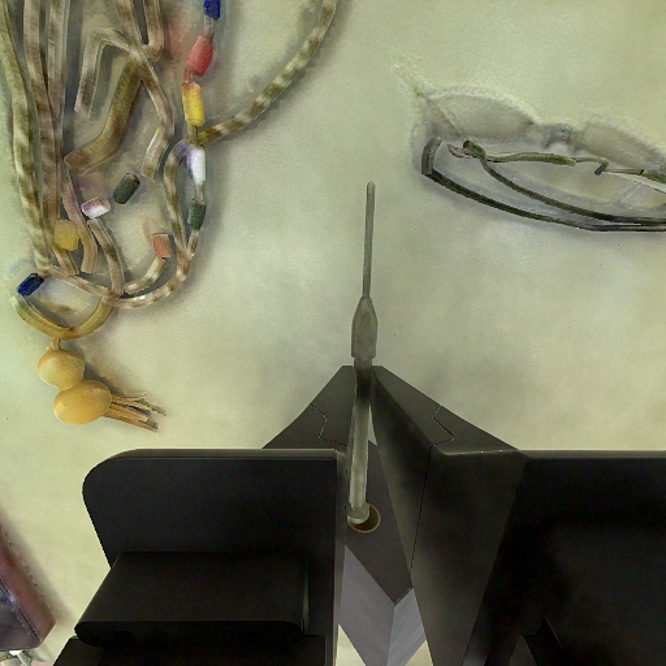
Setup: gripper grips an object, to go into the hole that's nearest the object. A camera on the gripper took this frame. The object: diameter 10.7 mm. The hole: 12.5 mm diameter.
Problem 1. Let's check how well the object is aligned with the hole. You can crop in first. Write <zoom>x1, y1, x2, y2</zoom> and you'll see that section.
<zoom>250, 420, 400, 570</zoom>
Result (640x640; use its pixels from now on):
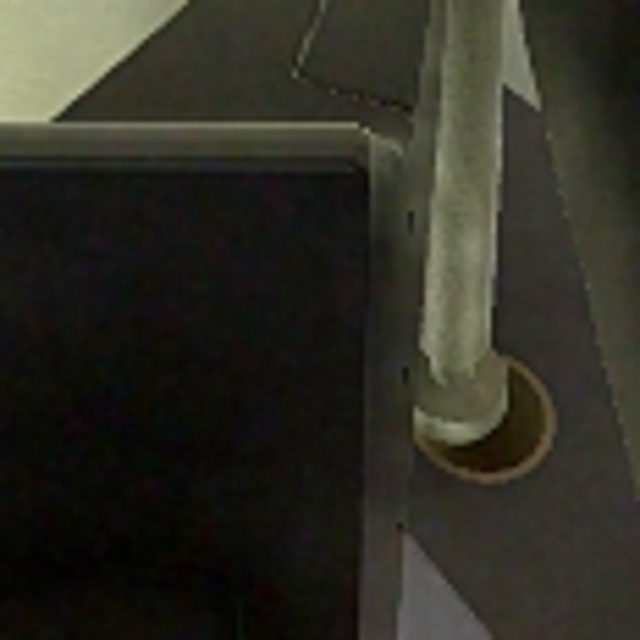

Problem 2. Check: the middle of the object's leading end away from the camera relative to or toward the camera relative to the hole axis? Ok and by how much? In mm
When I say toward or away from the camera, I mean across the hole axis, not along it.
1.6 mm toward

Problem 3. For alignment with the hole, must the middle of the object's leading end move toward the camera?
no

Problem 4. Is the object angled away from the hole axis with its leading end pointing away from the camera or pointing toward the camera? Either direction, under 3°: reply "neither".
neither
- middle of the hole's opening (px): (480, 411)
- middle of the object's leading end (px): (450, 405)
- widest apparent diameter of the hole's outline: 133 px
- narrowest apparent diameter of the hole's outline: 113 px
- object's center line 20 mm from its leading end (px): (458, 237)
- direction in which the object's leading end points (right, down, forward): [-0.01, 0.95, 0.32]
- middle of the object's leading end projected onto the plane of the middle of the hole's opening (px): (449, 422)
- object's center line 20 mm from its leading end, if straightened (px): (460, 237)
